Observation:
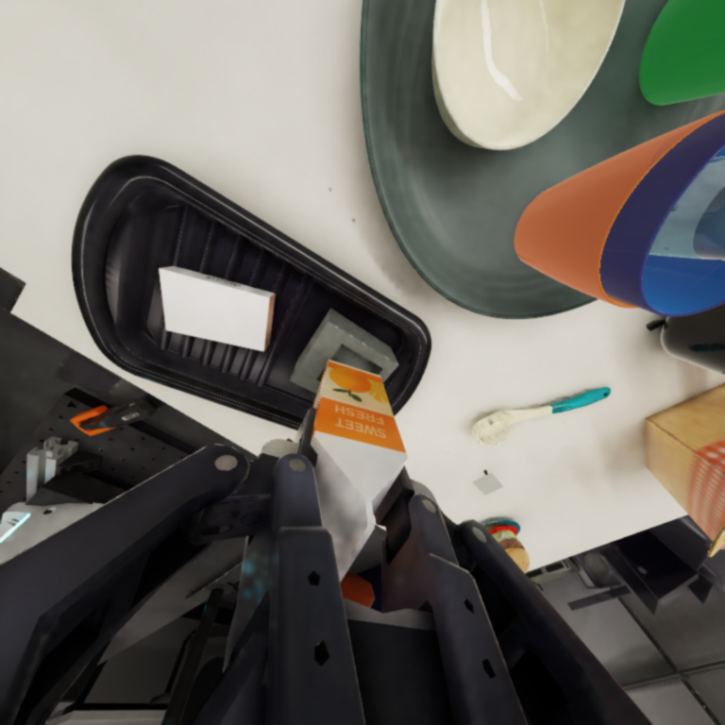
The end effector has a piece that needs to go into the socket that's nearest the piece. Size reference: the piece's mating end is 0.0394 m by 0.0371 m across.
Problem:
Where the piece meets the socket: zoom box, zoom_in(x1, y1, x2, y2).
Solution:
zoom_in(120, 270, 470, 620)
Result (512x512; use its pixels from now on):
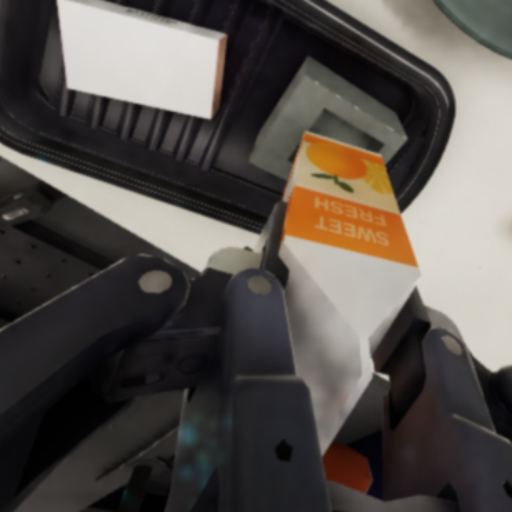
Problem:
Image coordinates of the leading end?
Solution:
[331, 174]
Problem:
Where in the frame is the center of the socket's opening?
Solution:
[336, 152]
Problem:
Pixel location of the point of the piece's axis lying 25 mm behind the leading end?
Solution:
[331, 203]
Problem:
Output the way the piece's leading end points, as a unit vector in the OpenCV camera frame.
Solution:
[-0.07, -0.40, 0.92]
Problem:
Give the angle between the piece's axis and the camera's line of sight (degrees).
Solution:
30.3 deg
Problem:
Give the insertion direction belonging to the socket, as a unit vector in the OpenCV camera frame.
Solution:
[-0.08, -0.48, 0.87]
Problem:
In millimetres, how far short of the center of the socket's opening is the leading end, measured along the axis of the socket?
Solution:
20.2 mm
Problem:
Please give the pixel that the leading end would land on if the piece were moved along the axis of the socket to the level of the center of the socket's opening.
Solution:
[331, 153]
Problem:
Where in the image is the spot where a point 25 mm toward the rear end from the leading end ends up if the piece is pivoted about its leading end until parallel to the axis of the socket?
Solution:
[332, 207]
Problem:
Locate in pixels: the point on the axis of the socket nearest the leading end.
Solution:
[337, 173]
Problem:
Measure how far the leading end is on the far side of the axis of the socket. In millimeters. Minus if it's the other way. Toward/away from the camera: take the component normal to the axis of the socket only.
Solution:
0.3
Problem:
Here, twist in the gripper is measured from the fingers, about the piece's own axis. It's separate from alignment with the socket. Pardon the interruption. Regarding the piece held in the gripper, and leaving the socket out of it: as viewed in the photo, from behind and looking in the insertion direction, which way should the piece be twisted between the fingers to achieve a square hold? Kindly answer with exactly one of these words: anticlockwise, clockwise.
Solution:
clockwise
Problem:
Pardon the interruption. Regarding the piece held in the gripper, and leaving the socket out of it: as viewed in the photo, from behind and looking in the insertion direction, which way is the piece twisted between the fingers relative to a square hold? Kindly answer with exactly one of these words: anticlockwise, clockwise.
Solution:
anticlockwise
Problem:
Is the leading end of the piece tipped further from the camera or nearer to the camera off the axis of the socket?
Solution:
Further
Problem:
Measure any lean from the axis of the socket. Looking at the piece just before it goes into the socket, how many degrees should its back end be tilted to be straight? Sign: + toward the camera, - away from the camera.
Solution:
-5.4°
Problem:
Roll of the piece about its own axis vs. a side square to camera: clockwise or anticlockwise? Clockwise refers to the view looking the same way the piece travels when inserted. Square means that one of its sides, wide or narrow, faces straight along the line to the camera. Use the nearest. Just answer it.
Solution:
Clockwise
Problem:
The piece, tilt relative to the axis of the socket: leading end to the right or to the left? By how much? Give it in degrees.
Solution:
Right, 0.8 deg
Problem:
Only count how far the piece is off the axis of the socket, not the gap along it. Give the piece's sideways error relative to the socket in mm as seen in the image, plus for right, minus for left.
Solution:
-2.8 mm
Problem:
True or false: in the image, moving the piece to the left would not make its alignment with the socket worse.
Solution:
False
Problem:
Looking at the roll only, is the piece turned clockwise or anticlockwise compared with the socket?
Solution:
Anticlockwise
